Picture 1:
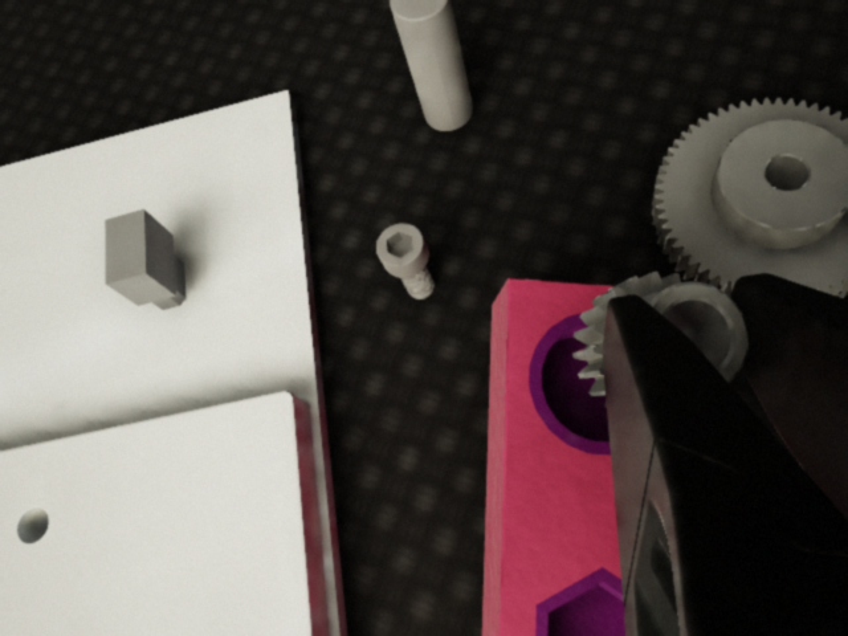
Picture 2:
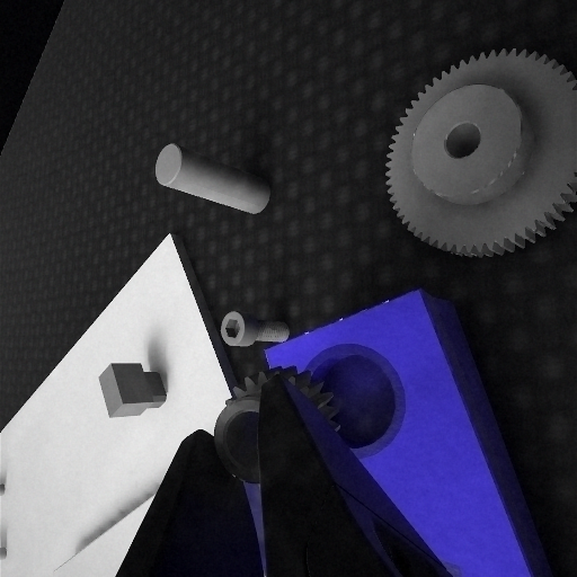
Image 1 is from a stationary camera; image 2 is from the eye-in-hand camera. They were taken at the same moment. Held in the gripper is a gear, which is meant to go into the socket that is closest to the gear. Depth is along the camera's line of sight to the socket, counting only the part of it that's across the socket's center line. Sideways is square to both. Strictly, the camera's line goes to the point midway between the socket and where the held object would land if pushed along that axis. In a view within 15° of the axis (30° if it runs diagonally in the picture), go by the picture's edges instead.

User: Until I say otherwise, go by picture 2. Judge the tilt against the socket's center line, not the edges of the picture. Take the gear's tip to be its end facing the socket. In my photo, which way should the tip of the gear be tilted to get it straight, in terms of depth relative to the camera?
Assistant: Toward the camera
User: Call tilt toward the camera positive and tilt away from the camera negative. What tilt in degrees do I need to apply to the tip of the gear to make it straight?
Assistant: +2°
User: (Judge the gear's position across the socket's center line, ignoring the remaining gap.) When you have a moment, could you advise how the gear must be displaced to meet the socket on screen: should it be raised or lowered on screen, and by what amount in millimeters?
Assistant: Raised, 0.8 mm
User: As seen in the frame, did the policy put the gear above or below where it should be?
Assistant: Below
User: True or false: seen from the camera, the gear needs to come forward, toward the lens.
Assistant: True
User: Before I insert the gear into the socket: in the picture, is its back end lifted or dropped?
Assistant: Dropped
